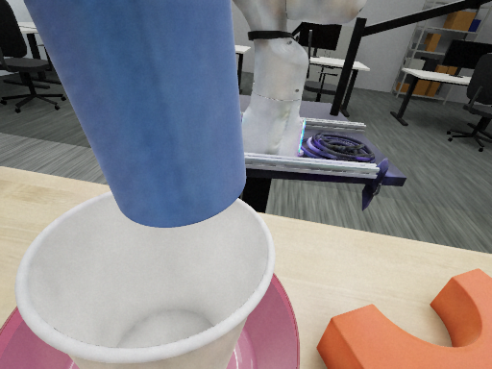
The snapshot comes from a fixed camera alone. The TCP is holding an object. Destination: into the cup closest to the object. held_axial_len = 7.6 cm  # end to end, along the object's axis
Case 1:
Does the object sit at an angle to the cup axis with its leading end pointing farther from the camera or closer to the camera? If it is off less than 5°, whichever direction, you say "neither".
neither
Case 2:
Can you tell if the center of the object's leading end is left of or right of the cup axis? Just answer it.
right
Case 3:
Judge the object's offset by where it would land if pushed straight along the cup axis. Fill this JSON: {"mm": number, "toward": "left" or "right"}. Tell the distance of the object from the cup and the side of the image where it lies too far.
{"mm": 7.6, "toward": "right"}
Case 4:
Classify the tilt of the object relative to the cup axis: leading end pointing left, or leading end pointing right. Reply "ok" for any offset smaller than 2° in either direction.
right
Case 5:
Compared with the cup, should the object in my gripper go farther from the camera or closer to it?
It should go closer to the camera.
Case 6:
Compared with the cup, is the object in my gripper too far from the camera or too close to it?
It's too far from the camera.
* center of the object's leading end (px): (184, 184)
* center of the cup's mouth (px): (161, 239)
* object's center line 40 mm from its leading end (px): (151, 45)
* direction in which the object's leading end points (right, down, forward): [0.05, 0.80, 0.60]
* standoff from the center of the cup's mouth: 0.0218 m
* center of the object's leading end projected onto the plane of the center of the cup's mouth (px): (183, 234)
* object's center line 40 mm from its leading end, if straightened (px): (184, 44)
